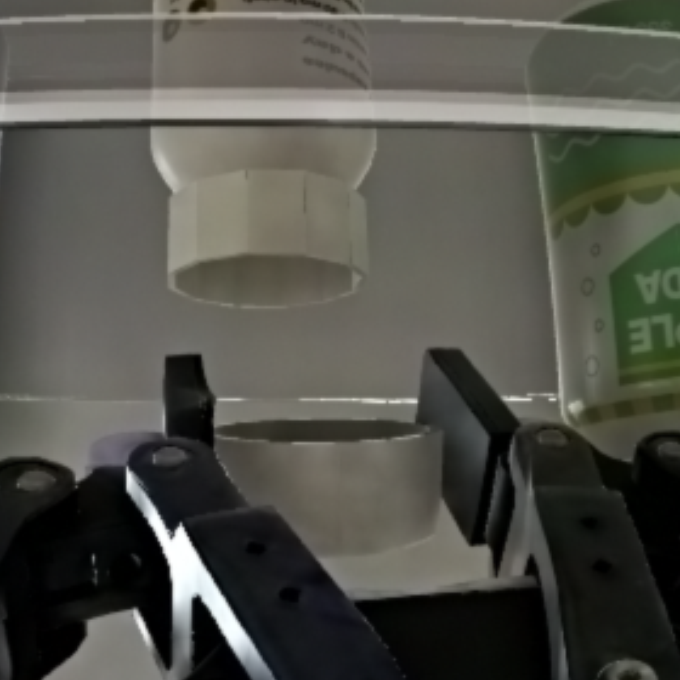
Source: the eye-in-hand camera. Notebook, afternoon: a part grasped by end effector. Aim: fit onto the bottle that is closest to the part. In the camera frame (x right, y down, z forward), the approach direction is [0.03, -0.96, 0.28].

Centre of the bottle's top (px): (266, 283)
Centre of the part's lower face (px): (319, 429)
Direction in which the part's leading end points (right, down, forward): [0.00, -1.00, 0.08]
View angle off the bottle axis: 75 degrees
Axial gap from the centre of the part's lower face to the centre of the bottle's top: 27.4 mm
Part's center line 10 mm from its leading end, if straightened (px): (319, 484)
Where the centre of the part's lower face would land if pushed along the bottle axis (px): (317, 281)
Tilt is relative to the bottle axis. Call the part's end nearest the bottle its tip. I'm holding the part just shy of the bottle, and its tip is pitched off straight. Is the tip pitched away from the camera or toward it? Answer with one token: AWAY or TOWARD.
TOWARD
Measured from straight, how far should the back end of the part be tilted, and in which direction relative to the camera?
12°, toward the camera
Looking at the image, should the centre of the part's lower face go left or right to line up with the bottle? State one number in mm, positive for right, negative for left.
-9.5
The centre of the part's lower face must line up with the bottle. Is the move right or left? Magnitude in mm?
9.5 mm left
